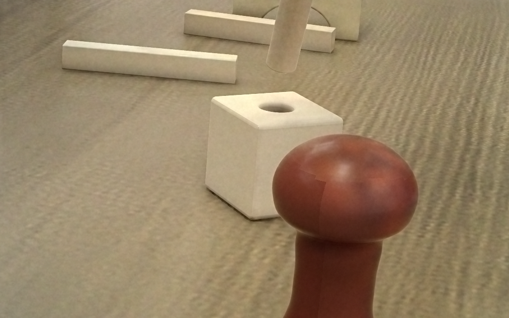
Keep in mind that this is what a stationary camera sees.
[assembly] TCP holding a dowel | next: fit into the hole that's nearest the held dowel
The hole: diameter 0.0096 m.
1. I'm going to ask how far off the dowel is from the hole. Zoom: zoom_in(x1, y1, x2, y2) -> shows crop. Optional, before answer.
zoom_in(180, 0, 370, 190)
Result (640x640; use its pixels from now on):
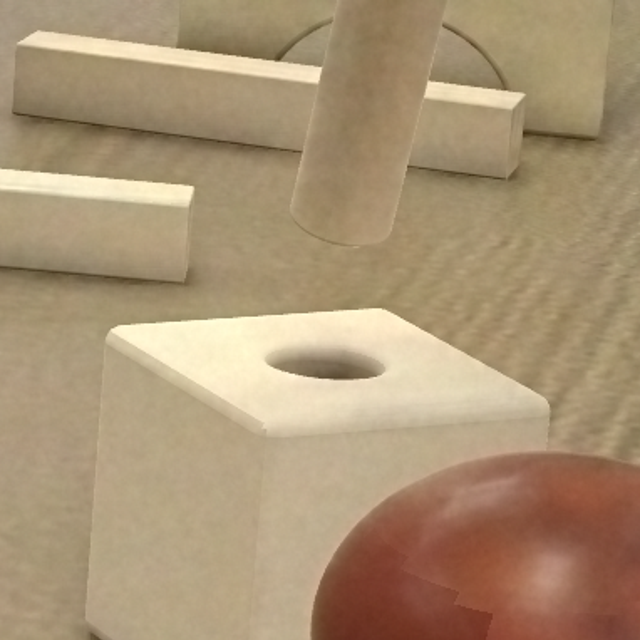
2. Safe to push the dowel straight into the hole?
Not yet. Tilt the dowel's top 7 degrees left and 15 degrees away from the camera, pivoting on its bottom. Then guide it straight in.
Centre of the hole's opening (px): x=325, y=359
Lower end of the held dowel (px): x=340, y=221
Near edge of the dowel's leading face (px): x=336, y=246
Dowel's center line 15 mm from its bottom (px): x=376, y=67
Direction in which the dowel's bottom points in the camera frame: [-0.19, 0.81, 0.55]
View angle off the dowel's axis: 61 degrees
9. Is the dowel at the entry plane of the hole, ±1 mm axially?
No
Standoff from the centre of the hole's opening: 12 mm
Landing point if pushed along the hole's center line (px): x=327, y=360
